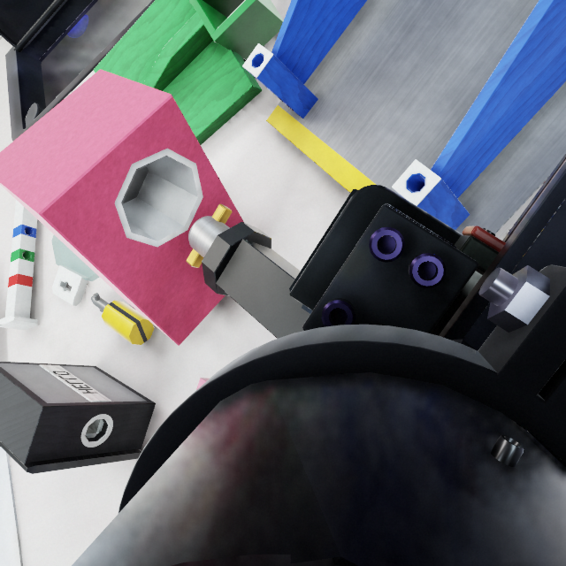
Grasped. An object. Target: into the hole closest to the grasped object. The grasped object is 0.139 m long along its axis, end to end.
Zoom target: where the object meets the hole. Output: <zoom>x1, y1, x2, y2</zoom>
<zoom>0, 60, 320, 380</zoom>
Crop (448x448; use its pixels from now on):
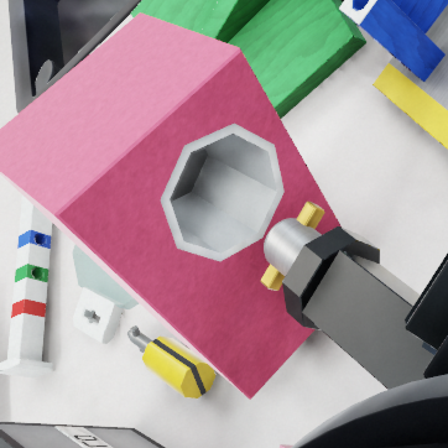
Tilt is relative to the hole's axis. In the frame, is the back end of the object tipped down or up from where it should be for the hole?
down
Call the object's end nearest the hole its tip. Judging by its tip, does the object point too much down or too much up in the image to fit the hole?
up
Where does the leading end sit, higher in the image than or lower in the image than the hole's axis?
Lower
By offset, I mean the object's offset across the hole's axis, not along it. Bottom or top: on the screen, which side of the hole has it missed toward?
bottom
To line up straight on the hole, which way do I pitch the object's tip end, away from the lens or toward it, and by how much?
Away from the lens, 5°
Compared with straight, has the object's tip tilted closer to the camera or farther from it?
Closer to the camera.
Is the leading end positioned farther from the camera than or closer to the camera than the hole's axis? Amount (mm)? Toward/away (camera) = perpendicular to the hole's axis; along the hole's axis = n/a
Farther, 16.3 mm
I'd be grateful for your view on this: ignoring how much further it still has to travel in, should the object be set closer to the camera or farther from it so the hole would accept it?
closer
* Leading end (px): (283, 239)
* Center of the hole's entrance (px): (226, 195)
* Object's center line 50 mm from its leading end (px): (398, 333)
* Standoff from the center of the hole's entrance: 11.6 mm
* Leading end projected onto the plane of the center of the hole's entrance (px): (260, 225)
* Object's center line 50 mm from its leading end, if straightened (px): (403, 310)
